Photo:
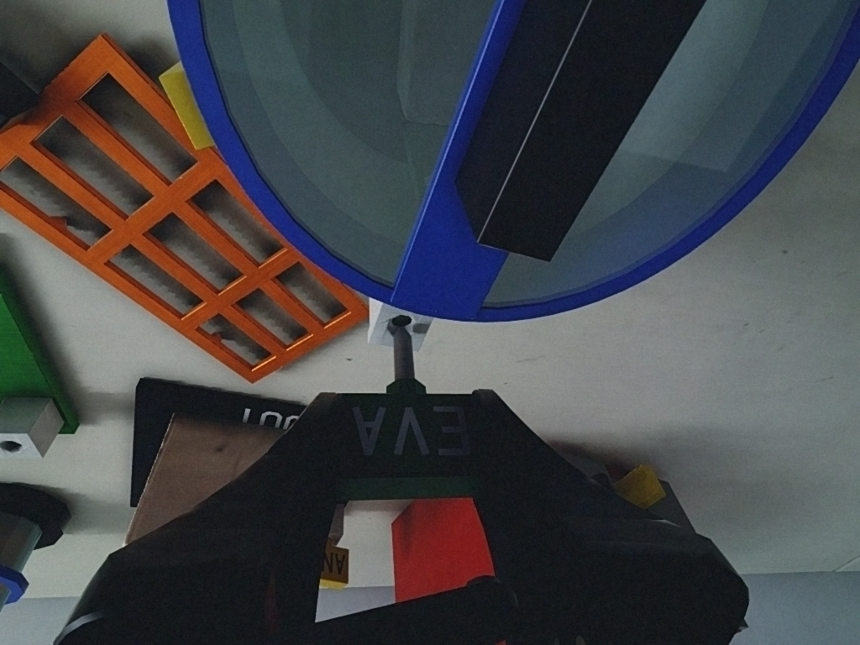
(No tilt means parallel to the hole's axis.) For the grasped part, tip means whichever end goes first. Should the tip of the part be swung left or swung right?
It should be swung left.
